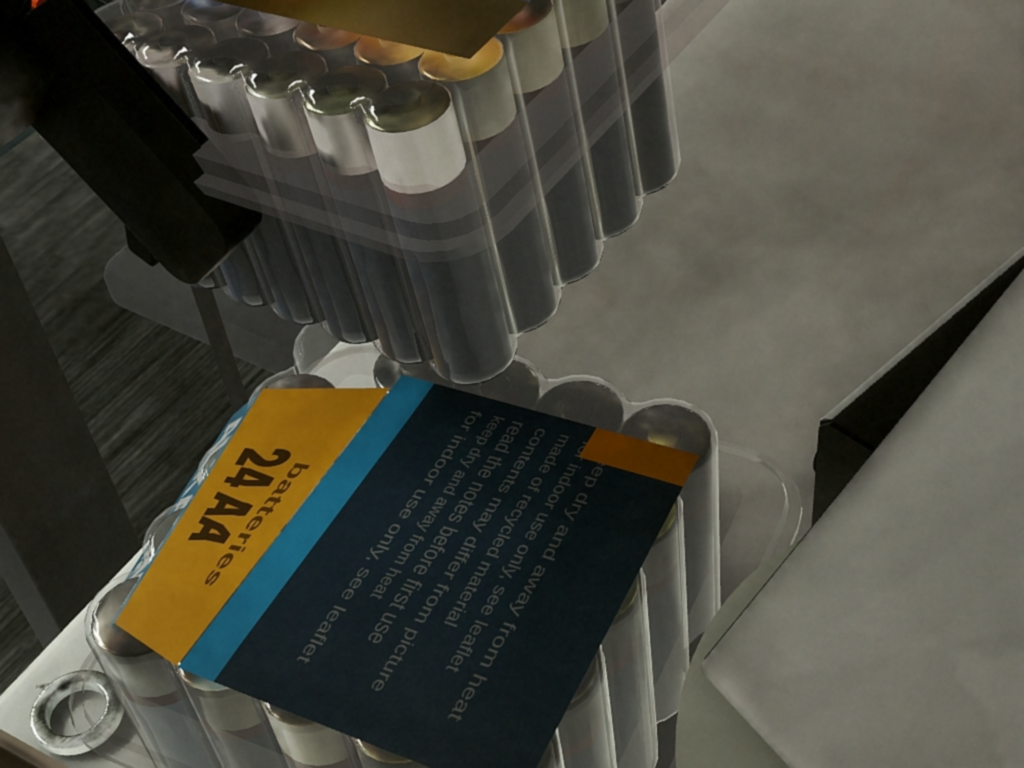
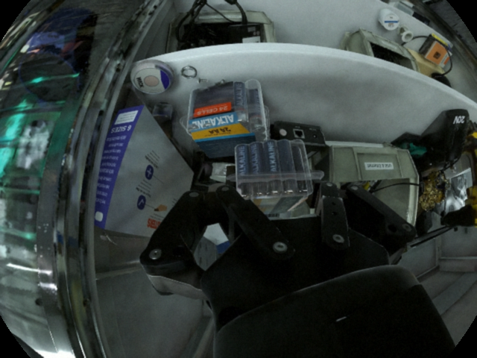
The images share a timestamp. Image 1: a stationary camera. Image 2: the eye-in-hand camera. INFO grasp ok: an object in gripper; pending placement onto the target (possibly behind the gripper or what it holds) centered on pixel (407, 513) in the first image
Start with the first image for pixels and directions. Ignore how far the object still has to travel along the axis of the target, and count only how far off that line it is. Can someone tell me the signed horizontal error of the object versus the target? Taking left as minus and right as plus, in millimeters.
+10 mm

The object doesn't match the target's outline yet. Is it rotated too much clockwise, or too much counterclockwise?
It's rotated too much clockwise.

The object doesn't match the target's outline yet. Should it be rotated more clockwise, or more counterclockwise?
It should be rotated more counterclockwise.

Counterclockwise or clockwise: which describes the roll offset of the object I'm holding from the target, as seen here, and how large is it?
Clockwise, 9°.

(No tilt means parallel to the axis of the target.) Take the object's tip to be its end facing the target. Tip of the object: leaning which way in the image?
Right

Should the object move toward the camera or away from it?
toward

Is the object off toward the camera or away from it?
away

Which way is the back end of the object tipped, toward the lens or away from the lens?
Away from the lens

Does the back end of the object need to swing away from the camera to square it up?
No
